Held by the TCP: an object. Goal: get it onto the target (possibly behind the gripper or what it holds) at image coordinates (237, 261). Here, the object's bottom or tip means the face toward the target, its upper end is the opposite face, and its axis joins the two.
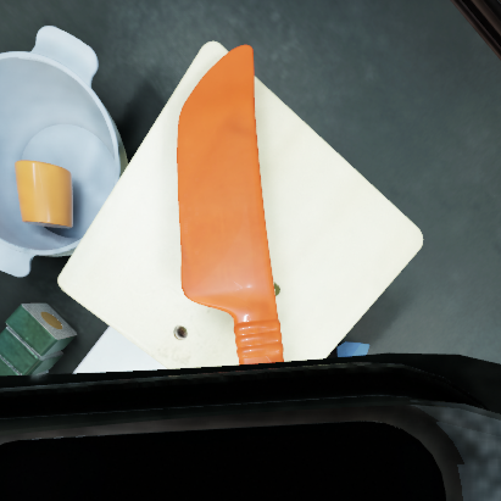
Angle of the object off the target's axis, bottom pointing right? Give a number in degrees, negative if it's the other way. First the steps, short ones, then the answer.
Bottom at (253, 275)
10 mm back along its center line: (252, 269)
If it were straight, that would be at (253, 274)
The difference has a component of 0.7 px left
At about 2.27 px/mm, that's 0.7 / 2.27 = 0.3 mm
Its upper end leans asin(0.3 / 10) = 2° that way, so its bottom points right
=> +2
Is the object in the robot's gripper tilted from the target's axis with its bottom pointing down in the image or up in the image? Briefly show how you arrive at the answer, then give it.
Bottom at (253, 275)
10 mm back along its center line: (252, 269)
If it were straight, that would be at (253, 274)
The difference has a component of 4.9 px up in the image
At about 2.38 px/mm, that's 4.9 / 2.38 = 2.1 mm
Its upper end leans asin(2.1 / 10) = 12° that way, so its bottom points down in the image
=> Down
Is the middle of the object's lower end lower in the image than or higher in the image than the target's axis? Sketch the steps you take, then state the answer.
Bottom at (253, 275), target at (237, 261)
Gap along the axis ≈ 36.2 mm
Pushed straight on, it lands at (253, 279)
Its miss has a component of 18.3 px down in the image
Scale that way ≈ 1.87 px/mm
Offset = 18.3 / 1.87 = 9.8 mm
=> Lower
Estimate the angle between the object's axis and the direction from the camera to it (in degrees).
15 degrees
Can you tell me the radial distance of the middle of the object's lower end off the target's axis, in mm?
13.5 mm
